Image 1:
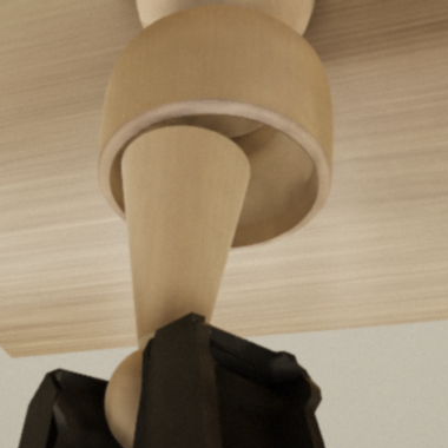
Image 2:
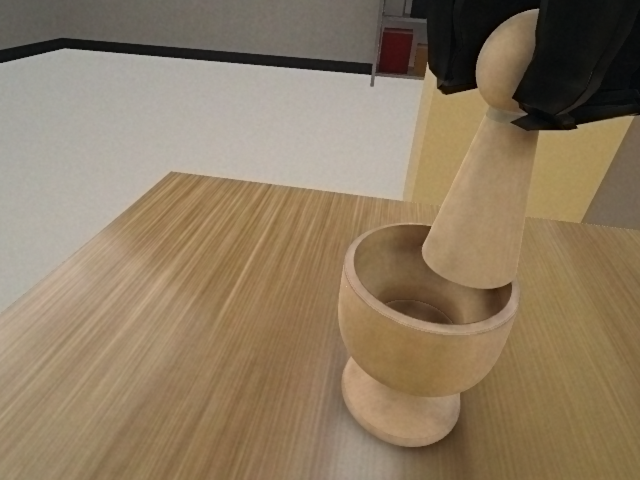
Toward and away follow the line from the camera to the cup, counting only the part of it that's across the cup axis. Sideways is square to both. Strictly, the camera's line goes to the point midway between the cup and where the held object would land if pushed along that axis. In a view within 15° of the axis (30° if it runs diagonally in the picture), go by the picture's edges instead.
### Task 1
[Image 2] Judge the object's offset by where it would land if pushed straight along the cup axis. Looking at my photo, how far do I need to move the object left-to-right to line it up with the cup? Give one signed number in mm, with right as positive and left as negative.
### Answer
-9 mm
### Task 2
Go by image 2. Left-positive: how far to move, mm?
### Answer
9 mm
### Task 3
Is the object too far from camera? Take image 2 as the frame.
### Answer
Yes
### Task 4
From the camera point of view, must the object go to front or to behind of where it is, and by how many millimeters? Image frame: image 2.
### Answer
To front, 5 mm
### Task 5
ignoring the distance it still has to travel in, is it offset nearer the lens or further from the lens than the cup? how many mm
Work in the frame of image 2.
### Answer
further from the lens, 5 mm
